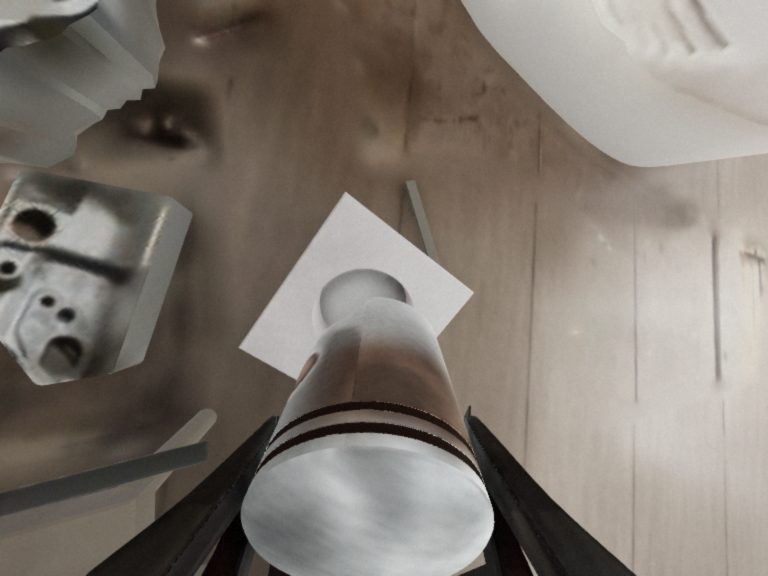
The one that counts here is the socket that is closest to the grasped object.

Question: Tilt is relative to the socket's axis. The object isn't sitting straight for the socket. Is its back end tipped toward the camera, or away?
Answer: Away
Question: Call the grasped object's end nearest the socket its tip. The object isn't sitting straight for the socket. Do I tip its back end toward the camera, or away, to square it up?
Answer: Toward
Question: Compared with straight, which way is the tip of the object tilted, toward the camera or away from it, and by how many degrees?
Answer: Toward the camera, 8°
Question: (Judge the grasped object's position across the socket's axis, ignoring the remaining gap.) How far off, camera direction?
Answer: 4.5 mm too far from the camera.
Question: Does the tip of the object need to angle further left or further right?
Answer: Further left
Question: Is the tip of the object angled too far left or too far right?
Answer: Too far right
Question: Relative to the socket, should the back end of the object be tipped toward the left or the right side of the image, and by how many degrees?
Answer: Toward the right side, 6 degrees
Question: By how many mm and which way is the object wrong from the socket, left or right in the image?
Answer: 5.9 mm right
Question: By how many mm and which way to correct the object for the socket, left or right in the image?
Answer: 5.9 mm left
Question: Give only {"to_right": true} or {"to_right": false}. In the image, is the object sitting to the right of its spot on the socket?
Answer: {"to_right": true}
